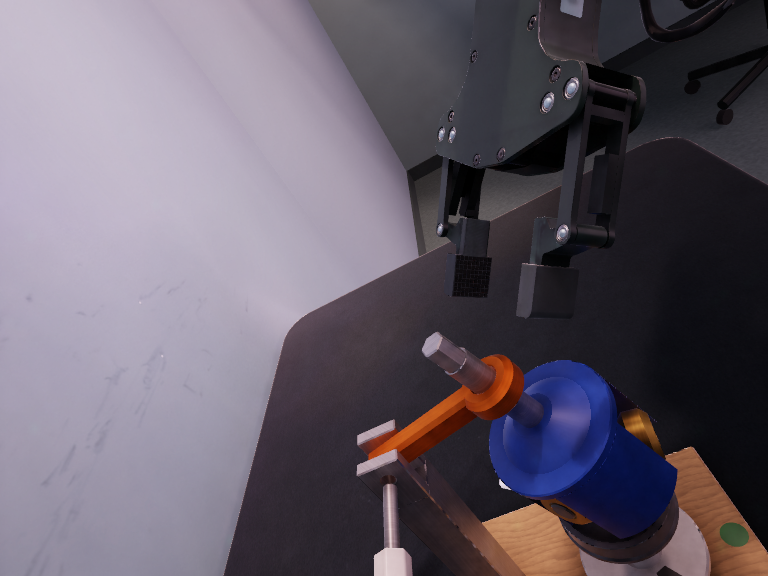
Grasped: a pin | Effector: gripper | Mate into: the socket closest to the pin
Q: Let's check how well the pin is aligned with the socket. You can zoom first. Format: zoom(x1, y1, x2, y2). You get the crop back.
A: zoom(340, 460, 440, 560)
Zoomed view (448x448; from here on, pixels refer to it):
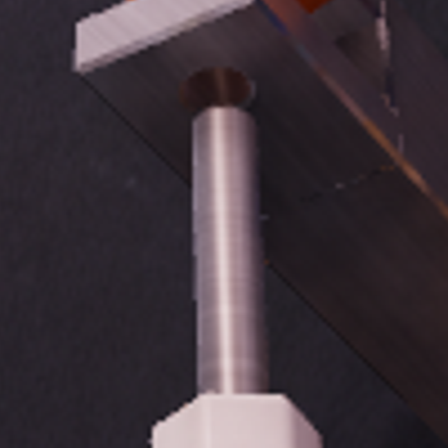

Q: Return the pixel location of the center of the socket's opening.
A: (216, 91)

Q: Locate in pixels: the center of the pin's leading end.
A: (223, 116)

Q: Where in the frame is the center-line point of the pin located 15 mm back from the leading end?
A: (229, 273)

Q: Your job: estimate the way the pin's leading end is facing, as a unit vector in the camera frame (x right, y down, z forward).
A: [-0.03, -0.61, 0.79]

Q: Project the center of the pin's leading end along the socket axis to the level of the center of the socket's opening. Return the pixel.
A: (222, 87)

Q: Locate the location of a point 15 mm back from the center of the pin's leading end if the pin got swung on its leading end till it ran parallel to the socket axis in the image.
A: (230, 264)

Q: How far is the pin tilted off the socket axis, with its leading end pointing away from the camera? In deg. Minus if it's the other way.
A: -5.2

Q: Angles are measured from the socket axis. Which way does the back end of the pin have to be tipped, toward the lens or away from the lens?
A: Toward the lens
